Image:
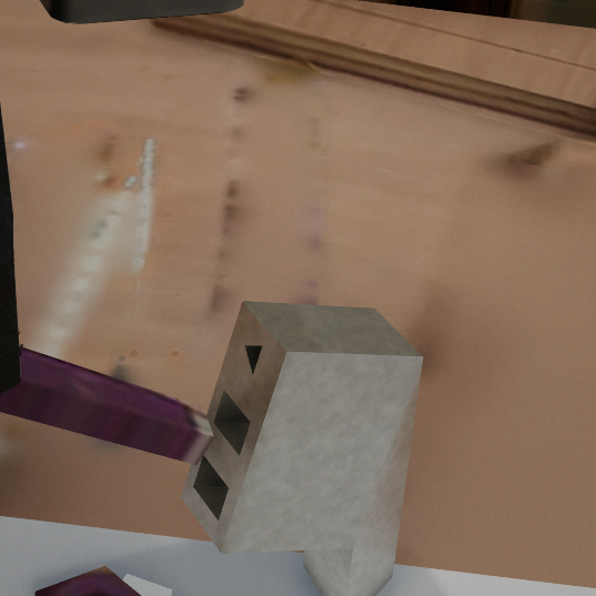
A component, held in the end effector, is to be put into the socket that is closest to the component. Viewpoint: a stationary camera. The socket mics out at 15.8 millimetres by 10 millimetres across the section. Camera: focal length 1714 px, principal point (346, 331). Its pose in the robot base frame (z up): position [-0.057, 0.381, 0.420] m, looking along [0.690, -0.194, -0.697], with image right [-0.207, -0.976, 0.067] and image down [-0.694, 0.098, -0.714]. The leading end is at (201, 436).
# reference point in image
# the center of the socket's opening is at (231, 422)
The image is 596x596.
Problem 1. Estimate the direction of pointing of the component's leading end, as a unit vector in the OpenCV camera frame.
[0.80, 0.29, 0.53]
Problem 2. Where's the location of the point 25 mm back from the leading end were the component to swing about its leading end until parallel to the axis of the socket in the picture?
(112, 435)
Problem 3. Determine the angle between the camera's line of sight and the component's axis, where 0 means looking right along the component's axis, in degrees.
62
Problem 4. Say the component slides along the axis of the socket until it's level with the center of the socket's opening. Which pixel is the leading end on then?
(223, 436)
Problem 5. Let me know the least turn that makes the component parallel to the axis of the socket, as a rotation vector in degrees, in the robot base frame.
[-10, -6, 9]
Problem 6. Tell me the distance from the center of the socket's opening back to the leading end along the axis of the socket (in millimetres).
6.3
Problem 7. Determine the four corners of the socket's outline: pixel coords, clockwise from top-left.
(224, 389), (250, 422), (239, 456), (213, 422)
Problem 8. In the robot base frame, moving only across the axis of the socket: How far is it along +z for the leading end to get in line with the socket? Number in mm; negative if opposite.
5.2
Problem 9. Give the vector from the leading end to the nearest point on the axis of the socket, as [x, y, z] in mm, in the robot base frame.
[-0.2, -2.1, 5.2]
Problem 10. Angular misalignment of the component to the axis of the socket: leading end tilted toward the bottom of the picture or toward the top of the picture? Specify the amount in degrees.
15 degrees down
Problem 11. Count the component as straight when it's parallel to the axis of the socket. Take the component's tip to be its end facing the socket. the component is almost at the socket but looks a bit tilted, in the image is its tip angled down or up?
its tip is angled down.
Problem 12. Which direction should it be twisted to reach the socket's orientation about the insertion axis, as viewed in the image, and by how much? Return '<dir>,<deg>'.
counterclockwise,5
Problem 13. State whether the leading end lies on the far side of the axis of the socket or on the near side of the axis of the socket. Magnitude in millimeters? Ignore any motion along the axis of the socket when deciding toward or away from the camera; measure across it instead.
4.3 mm to the far side
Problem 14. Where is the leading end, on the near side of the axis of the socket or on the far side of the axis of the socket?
far side
